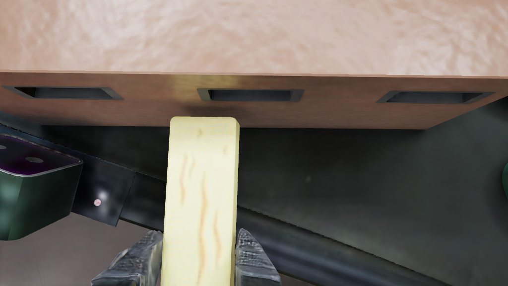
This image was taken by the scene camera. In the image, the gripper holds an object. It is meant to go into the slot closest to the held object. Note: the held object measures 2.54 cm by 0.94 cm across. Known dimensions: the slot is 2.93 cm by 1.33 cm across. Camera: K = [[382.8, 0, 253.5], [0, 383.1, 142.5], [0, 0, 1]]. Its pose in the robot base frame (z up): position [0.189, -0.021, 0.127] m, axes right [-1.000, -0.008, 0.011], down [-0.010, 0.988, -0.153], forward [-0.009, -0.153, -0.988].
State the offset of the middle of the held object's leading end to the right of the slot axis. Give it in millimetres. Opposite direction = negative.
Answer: -16.3
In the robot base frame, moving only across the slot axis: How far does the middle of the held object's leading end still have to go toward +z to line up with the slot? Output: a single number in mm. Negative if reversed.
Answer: 12.5
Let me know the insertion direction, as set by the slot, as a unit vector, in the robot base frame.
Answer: [0.00, -1.00, 0.00]
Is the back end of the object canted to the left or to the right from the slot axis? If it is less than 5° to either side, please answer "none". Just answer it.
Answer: none
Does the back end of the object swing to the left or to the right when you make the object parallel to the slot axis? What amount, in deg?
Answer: Right, 1°
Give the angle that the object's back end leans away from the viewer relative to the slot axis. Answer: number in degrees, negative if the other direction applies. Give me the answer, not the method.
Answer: 1
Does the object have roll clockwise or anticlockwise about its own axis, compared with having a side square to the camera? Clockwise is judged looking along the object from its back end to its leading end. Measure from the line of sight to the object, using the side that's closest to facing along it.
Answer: Anticlockwise
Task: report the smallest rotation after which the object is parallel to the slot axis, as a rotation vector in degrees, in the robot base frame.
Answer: [1, 0, 1]
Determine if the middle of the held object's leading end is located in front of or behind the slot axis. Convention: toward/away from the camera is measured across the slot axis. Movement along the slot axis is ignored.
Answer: Behind
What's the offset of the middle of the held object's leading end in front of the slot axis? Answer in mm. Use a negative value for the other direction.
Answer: -13.6
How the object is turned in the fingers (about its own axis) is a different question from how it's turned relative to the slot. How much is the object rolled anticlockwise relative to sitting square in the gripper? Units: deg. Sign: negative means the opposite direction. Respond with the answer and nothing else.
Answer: 8
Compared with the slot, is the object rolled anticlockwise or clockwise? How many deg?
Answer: Anticlockwise, 6°
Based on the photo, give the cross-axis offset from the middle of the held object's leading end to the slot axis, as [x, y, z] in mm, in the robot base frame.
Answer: [-17.1, 0.0, 12.5]
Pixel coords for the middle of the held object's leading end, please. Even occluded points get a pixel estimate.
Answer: x=205, y=118
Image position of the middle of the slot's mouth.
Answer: x=250, y=95
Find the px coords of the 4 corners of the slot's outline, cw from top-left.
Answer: x=207, y=89, x=294, y=90, x=289, y=100, x=211, y=100
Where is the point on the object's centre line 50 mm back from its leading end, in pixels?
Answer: x=199, y=252
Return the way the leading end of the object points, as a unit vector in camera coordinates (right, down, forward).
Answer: [0.03, -0.99, 0.13]
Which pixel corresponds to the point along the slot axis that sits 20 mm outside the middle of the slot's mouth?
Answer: x=250, y=151
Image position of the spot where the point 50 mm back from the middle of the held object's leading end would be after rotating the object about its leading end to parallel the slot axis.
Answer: x=202, y=253
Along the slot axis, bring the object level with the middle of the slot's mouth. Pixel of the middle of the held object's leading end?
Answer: x=206, y=104
